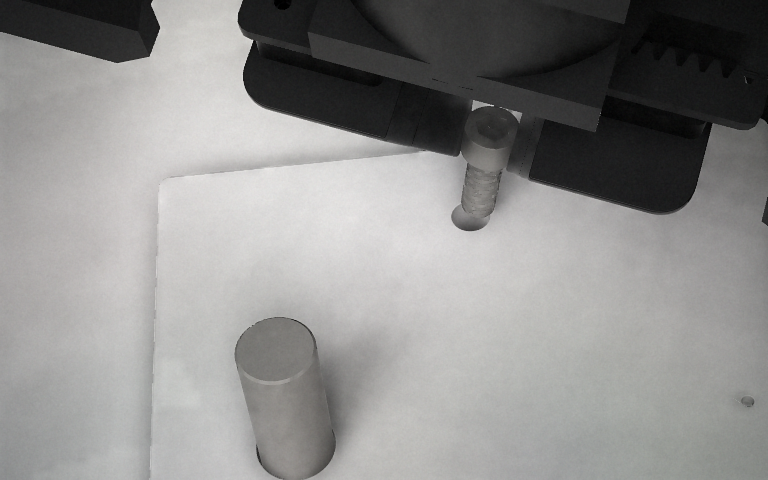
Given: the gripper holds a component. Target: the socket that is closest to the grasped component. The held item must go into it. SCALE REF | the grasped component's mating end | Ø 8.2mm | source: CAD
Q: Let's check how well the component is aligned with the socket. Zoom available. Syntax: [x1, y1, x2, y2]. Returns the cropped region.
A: [400, 80, 560, 240]
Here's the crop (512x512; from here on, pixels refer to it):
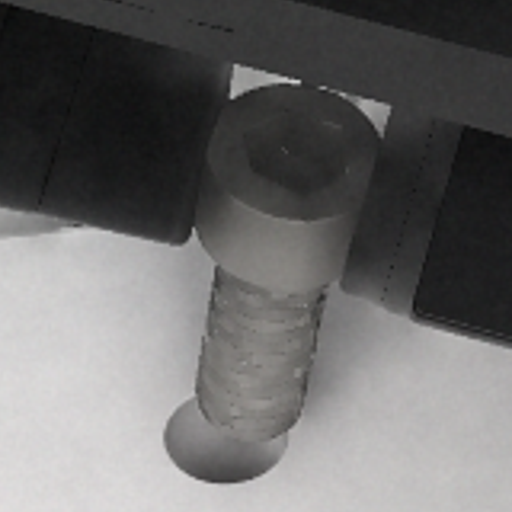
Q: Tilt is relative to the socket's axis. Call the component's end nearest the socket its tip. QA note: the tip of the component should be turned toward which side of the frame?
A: Right
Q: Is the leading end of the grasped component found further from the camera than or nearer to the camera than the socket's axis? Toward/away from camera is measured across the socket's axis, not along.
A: further
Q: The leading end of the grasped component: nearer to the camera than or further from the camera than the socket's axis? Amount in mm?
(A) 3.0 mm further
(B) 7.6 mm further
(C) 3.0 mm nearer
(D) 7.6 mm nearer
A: A
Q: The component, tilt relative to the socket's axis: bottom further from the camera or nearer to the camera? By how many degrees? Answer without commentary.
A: further, 3 degrees
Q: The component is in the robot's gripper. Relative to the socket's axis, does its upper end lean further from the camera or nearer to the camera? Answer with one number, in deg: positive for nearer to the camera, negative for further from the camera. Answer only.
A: +3
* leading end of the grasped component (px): [249, 397]
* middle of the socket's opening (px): [226, 434]
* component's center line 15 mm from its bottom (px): [273, 269]
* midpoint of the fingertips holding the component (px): [266, 212]
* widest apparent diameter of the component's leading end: 111 px
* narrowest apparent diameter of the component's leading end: 87 px
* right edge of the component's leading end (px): [304, 399]
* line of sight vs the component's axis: 38 degrees
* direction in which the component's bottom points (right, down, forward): [-0.07, 0.59, 0.80]
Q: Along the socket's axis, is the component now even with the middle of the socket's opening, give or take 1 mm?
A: yes
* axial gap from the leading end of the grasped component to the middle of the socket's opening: 0.6 mm
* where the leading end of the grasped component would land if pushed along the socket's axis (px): [249, 402]
